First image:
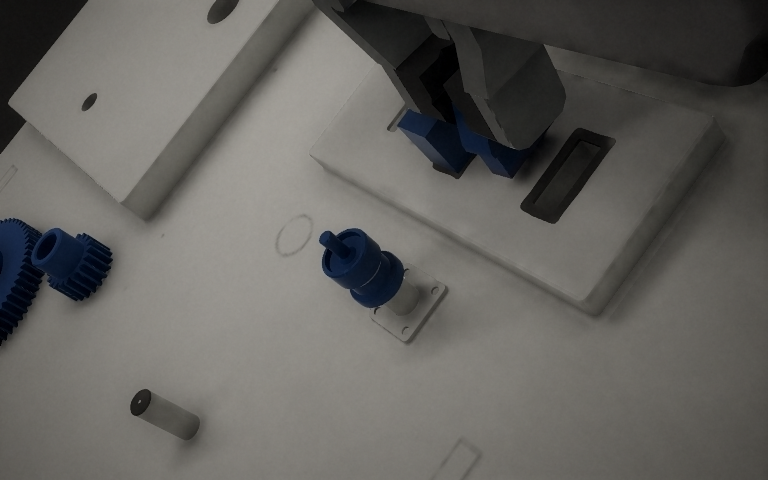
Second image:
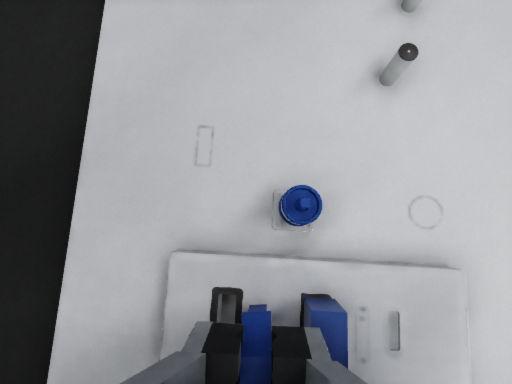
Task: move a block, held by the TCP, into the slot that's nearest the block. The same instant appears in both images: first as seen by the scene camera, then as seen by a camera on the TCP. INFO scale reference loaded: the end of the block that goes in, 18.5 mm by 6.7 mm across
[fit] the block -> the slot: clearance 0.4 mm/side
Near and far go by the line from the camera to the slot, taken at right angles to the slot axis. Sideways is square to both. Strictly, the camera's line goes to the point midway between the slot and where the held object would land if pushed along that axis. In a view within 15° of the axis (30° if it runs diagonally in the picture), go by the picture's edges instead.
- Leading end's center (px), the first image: (523, 146)
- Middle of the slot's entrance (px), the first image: (566, 175)
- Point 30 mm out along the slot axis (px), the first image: (503, 99)
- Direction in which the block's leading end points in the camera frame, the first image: [0.52, 0.57, 0.64]
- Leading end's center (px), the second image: (259, 329)
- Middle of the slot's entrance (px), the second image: (225, 320)
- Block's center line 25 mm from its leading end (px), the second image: (256, 372)
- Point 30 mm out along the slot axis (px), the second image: (207, 357)
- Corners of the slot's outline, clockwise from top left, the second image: (218, 293), (236, 294), (233, 347), (214, 345)
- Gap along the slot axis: 4 mm
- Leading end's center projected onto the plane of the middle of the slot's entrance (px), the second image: (259, 326)
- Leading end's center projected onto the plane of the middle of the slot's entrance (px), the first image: (530, 154)
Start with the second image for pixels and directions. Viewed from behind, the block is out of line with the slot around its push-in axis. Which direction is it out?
Counterclockwise
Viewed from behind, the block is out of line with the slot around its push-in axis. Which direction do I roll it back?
Clockwise
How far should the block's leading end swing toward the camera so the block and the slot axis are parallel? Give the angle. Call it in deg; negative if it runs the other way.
-5
